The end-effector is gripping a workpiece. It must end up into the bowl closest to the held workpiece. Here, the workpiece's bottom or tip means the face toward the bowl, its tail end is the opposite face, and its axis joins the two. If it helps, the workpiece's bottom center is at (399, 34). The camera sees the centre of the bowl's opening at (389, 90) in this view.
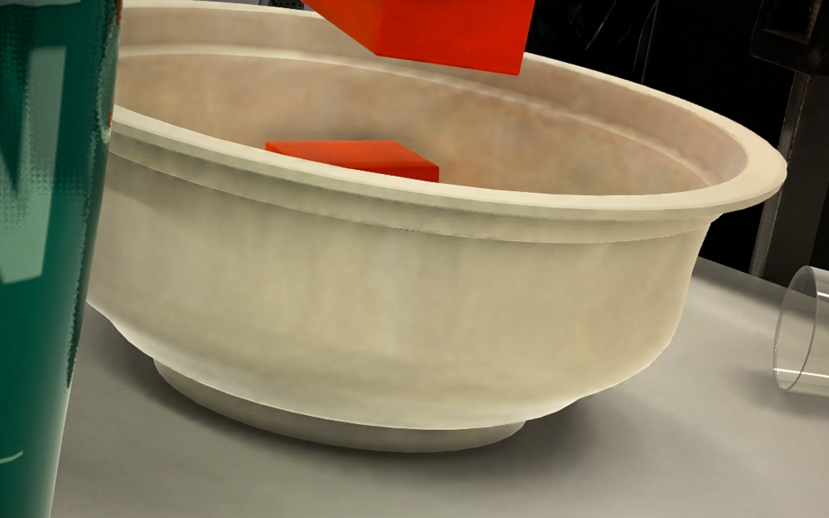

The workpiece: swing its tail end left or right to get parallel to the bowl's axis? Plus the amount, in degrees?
Left, 2 deg
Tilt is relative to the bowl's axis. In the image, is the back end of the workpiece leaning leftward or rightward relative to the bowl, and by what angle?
Rightward, 2°
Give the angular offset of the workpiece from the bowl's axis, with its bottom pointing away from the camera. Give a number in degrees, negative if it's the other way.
-1
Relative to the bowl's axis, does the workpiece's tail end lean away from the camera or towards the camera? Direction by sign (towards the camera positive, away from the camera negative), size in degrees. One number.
-1
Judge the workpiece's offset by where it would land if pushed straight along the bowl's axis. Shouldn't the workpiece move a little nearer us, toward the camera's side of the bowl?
Yes
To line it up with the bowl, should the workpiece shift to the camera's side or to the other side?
the camera's side
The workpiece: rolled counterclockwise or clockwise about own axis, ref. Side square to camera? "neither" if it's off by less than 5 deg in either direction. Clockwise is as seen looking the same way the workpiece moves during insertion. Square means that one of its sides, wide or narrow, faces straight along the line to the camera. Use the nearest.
Counterclockwise
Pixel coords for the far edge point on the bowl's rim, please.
(399, 31)
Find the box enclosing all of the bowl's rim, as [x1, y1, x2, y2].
[27, 9, 746, 194]
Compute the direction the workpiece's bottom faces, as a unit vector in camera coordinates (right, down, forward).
[-0.20, 0.95, 0.24]
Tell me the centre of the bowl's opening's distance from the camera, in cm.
42.6 cm
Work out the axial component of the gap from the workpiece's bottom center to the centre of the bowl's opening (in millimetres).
8.9 mm
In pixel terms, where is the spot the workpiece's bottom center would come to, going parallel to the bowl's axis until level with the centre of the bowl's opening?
(392, 78)
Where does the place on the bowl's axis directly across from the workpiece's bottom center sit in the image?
(396, 45)
